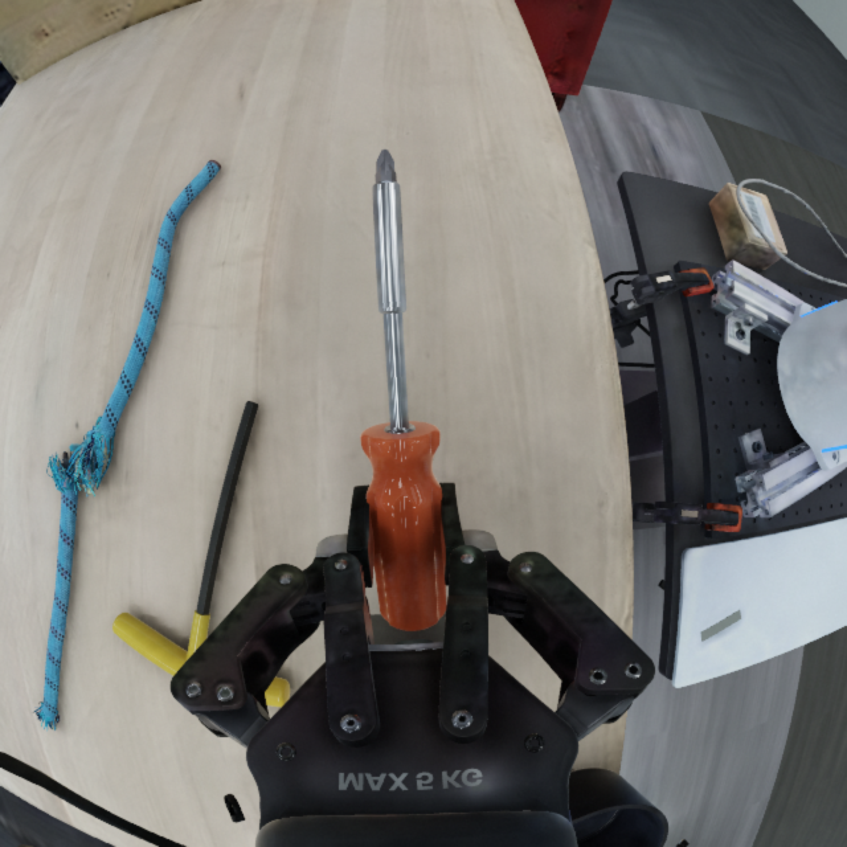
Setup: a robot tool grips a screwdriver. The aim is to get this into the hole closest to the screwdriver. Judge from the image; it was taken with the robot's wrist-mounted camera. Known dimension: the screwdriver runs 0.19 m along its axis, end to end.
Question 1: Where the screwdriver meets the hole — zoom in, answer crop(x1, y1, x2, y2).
crop(240, 350, 660, 770)
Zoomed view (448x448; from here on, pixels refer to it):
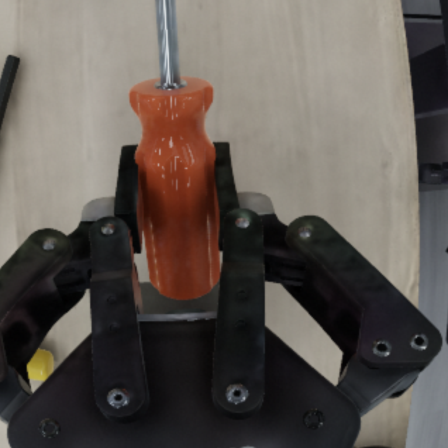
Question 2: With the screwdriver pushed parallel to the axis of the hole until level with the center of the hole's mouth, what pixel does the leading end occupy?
(187, 300)
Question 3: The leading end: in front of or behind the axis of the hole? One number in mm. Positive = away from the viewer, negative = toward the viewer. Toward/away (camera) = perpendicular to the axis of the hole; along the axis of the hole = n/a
20.0
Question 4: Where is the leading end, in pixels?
(185, 282)
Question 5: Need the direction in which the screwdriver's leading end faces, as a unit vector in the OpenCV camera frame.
[0.05, 0.97, 0.24]
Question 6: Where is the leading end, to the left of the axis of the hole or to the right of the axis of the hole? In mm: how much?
2.0 mm right
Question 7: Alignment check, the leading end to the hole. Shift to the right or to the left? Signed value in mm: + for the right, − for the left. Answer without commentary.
-2.0
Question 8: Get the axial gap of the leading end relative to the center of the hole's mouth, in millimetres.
10.8
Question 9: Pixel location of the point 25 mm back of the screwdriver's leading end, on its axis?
(181, 233)
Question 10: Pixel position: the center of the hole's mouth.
(186, 332)
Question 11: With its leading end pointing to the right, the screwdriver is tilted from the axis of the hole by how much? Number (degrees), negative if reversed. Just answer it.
-1
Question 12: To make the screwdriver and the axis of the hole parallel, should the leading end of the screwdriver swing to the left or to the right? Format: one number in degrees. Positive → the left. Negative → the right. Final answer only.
-1
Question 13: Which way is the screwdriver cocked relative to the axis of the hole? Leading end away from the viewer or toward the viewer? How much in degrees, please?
0 deg
